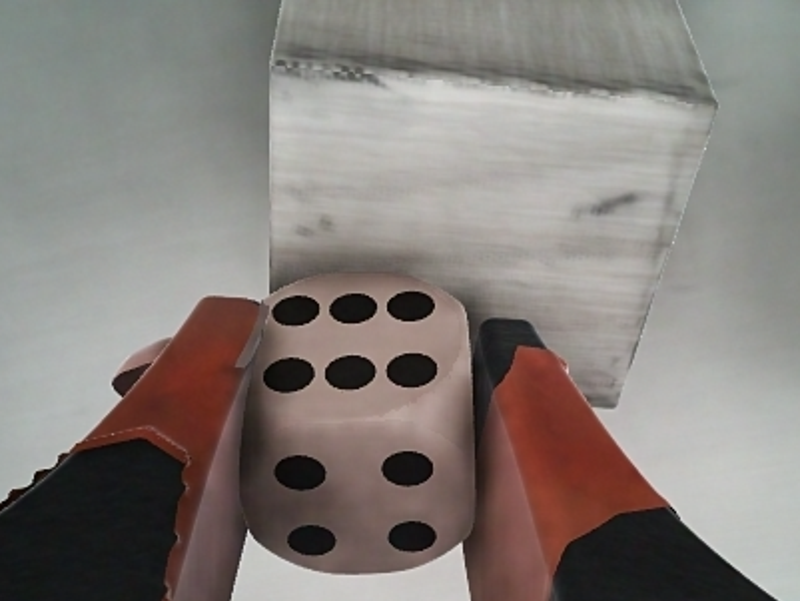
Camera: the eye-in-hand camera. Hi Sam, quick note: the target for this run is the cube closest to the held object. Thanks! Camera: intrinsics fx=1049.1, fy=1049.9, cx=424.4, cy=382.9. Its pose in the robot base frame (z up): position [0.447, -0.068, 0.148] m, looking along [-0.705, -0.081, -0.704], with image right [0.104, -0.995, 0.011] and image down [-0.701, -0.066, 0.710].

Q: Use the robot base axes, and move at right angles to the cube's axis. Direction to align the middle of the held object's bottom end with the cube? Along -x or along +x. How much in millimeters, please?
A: +x, 14.7 mm
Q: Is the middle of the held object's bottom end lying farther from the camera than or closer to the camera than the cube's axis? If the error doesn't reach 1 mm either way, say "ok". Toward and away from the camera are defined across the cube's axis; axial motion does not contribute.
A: farther
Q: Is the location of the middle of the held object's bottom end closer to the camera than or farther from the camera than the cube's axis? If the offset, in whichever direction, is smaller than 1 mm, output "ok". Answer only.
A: farther
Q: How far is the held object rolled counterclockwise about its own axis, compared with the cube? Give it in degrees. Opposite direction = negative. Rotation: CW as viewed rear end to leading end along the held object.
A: 8
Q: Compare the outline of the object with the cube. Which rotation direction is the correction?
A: Clockwise
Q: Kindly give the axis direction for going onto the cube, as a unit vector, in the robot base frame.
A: [0.00, 0.00, -1.00]
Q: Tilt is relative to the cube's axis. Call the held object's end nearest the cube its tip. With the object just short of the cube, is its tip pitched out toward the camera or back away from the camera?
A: Back away from the camera
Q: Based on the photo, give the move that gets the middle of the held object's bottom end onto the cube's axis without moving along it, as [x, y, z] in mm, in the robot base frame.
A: [14.7, -11.8, 0.0]
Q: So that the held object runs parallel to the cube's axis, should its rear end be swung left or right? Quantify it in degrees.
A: left, 1°
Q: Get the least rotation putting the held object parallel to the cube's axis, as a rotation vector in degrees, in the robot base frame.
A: [0, -2, 0]
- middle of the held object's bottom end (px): [363, 350]
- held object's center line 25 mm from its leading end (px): [358, 497]
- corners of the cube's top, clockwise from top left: [266, 63], [724, 104], [618, 412], [267, 390]
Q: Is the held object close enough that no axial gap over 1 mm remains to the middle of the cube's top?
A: yes
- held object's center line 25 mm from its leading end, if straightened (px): [356, 503]
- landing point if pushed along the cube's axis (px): [363, 346]
